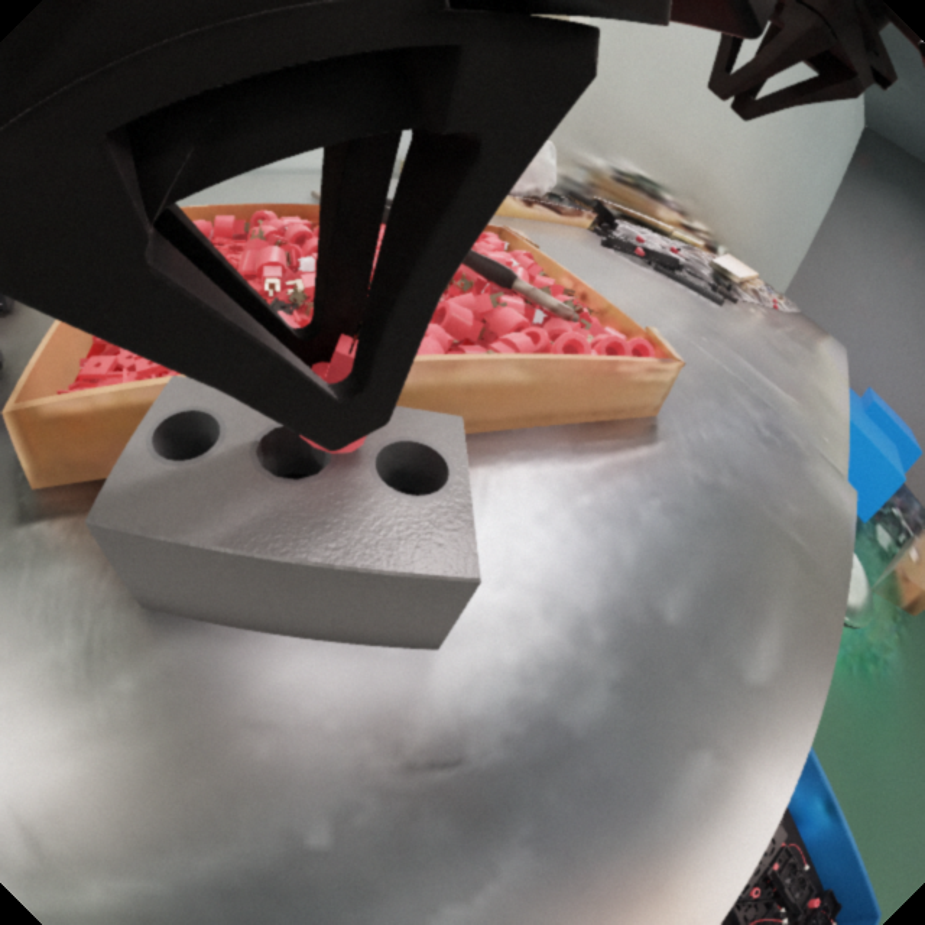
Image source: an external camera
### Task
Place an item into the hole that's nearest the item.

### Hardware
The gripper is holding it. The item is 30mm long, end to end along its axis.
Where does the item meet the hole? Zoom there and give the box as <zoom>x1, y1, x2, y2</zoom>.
<zoom>180, 300, 450, 570</zoom>
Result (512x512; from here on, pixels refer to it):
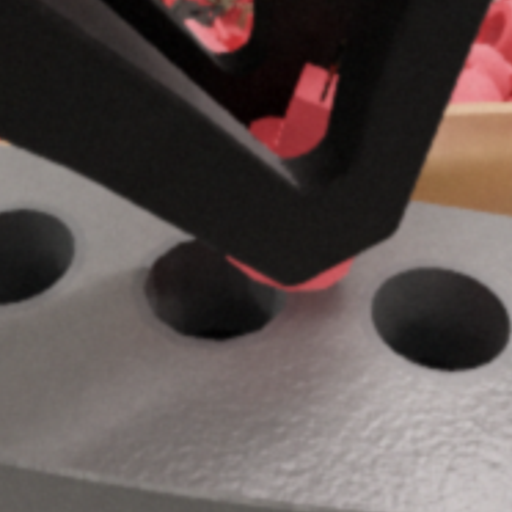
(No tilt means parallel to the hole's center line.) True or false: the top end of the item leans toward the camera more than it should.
False
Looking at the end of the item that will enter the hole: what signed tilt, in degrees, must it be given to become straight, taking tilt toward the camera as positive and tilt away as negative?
-6°
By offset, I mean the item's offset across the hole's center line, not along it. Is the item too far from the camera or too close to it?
Too far from the camera, by 2 mm.
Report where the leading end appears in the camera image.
(280, 247)
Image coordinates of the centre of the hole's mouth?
(216, 284)
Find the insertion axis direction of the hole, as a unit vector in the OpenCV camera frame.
[-0.26, 0.69, 0.67]
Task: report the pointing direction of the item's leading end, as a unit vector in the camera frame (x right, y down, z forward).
[-0.46, 0.74, 0.49]
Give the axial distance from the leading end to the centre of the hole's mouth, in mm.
4 mm
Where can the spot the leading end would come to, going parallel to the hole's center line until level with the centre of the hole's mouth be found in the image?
(278, 272)
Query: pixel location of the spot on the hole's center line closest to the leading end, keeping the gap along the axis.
(216, 259)
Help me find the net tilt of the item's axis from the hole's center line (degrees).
15°
